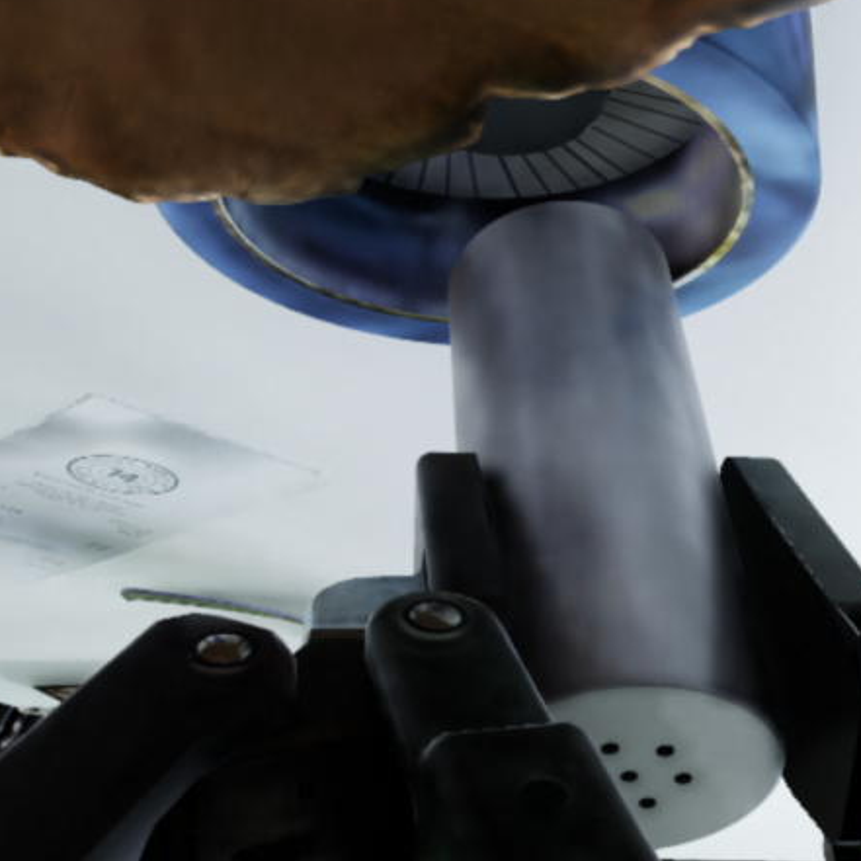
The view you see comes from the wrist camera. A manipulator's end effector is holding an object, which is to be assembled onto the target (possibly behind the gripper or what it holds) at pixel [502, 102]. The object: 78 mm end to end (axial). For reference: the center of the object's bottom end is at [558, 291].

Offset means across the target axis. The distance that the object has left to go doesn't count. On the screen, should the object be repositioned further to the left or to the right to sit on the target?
It should be repositioned further to the left.

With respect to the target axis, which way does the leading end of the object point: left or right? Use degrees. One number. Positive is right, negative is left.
-6

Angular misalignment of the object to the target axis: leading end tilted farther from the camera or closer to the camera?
farther

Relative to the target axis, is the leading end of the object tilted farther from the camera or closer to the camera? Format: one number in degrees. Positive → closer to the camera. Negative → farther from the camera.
-24

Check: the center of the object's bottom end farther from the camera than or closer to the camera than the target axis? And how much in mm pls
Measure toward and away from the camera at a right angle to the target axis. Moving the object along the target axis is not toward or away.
farther, 10 mm

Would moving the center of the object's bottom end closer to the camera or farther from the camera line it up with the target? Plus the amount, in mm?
closer, 10 mm

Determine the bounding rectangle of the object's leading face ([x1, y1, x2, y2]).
[447, 201, 669, 373]

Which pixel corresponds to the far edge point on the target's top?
[502, 159]

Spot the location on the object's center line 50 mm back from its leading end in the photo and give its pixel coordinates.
[597, 561]

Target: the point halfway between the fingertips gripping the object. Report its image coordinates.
[587, 526]

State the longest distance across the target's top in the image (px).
205 px

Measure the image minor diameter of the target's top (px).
120 px

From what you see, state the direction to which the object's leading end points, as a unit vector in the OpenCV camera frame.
[0.02, -0.66, 0.75]

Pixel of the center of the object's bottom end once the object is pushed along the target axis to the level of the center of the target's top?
[561, 143]

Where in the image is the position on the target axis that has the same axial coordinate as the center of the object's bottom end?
[495, 254]
